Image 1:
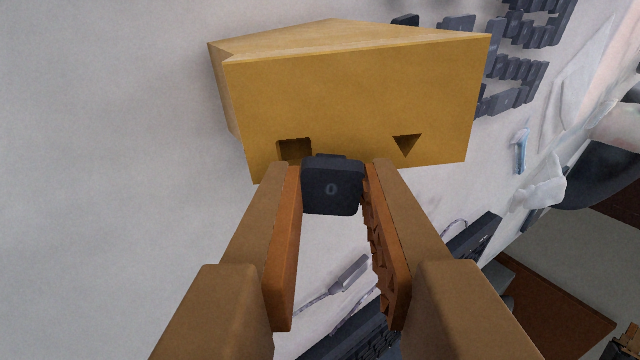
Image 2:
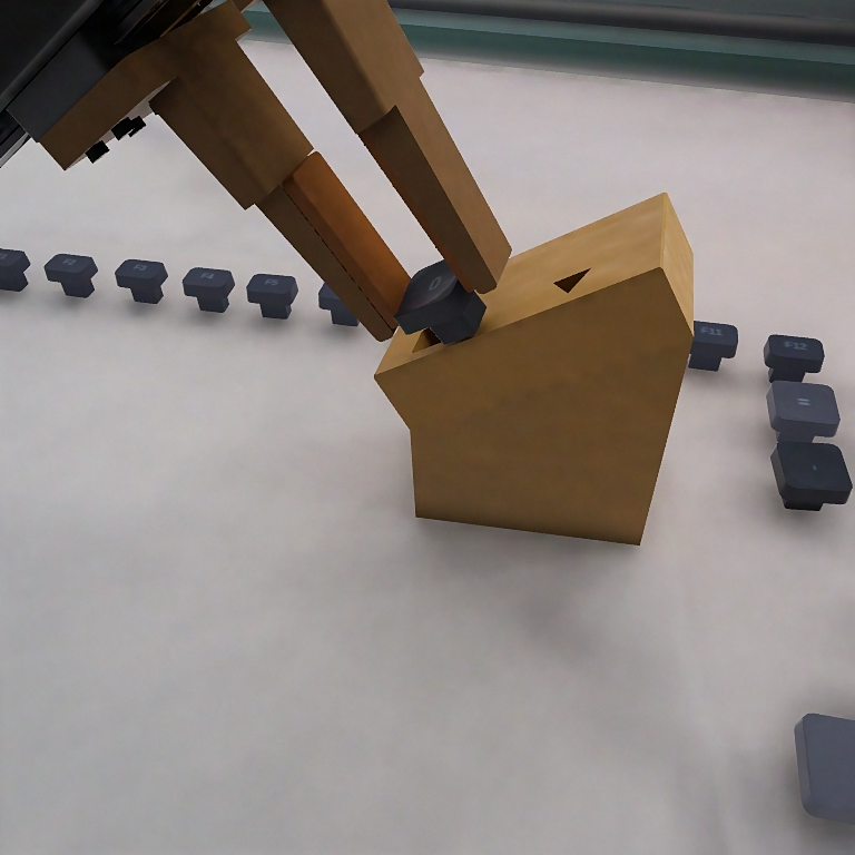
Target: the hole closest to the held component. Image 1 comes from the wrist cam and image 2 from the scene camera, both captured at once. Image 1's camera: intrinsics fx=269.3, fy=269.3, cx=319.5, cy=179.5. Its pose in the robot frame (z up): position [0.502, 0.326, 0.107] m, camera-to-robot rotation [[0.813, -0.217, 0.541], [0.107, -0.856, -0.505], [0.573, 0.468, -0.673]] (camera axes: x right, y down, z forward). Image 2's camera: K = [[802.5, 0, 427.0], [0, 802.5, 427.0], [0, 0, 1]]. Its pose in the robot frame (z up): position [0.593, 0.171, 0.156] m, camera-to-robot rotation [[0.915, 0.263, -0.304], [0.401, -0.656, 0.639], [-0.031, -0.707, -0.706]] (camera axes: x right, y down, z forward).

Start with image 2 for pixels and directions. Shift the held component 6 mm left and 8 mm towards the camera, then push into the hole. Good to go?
Not yet. That move goes the wrong way. Tilt the held component's rear end 7.0° right and 3.9° away from the camera, pivoting on its leading end. Roll it 10.0° counterclockwise, as seen from its rear end. Shift the held component 6 mm left and 8 mm away from the camera. Then push it straight in.
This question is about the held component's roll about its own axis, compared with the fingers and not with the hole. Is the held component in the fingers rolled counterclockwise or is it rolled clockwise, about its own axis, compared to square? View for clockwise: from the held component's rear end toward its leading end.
clockwise
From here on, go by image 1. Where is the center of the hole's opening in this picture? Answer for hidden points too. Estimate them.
[294, 154]
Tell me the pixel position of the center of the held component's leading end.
[329, 166]
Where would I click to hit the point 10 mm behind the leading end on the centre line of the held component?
[330, 189]
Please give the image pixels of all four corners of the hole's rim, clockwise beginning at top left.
[274, 140], [310, 136], [313, 168], [280, 171]
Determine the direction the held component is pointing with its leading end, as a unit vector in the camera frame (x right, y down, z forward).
[0.00, -0.62, 0.79]
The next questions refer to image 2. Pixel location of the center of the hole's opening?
[435, 334]
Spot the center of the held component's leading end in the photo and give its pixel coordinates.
[465, 325]
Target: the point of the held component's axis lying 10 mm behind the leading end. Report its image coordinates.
[435, 289]
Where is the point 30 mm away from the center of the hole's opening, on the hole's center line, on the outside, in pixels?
[358, 212]
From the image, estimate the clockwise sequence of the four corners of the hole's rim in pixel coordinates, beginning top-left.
[422, 330], [459, 315], [449, 339], [410, 354]
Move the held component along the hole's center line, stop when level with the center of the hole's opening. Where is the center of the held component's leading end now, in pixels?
[468, 330]
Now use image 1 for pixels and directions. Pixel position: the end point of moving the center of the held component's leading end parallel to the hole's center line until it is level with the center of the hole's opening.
[328, 164]
